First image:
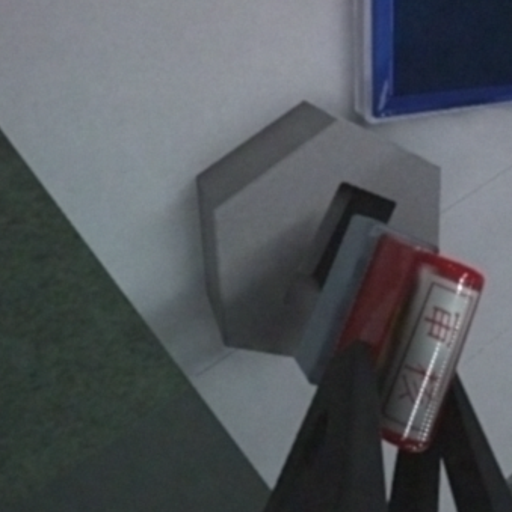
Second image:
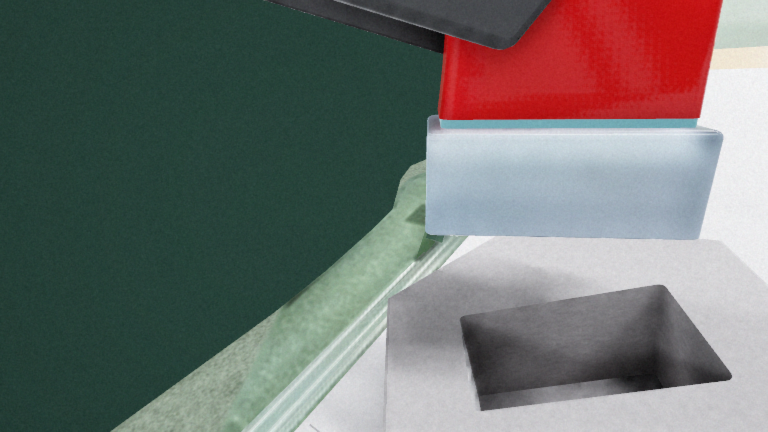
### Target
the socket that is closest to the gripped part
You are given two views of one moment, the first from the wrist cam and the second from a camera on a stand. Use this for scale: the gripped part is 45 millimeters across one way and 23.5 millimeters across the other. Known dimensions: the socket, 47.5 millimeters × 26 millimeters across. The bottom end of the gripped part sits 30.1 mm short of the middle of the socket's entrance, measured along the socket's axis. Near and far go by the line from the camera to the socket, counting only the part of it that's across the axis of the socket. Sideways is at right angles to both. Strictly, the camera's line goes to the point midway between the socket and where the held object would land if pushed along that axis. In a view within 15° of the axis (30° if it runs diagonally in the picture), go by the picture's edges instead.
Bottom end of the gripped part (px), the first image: [358, 297]
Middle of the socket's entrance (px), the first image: [341, 250]
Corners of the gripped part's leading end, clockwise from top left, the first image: [353, 213], [416, 240], [363, 382], [292, 360]
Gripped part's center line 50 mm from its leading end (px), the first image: [432, 350]
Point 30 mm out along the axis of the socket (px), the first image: [379, 292]
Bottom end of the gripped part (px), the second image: [542, 214]
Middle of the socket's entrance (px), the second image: [575, 343]
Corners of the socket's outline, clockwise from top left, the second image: [458, 316], [663, 283], [735, 379], [473, 412]
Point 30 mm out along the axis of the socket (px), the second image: [569, 231]
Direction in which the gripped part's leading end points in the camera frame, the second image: [0.02, 0.94, 0.34]
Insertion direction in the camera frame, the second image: [0.26, 0.82, 0.51]
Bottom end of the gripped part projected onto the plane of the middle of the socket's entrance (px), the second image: [552, 322]
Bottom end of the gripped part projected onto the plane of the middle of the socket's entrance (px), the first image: [323, 253]

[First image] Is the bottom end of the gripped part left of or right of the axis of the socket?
Left

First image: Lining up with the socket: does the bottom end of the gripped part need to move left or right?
Right

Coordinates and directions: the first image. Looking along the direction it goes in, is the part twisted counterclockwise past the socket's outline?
No.

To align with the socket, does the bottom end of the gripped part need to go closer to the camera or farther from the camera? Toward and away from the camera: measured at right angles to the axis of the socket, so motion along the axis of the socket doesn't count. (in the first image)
Farther

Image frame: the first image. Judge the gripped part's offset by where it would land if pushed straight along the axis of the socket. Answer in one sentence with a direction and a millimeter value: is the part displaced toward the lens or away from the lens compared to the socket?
It is displaced 4.5 mm toward the lens.

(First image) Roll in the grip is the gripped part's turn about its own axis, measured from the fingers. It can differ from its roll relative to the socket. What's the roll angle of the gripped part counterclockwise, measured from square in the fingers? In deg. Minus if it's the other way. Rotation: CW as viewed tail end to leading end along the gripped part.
0

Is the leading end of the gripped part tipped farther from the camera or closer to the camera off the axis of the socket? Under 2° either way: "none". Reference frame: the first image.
Farther

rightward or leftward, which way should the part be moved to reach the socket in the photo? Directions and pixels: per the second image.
rightward

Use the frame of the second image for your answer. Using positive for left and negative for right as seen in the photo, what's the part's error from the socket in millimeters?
+4.5 mm

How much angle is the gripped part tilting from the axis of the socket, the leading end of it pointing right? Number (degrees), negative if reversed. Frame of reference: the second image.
-10
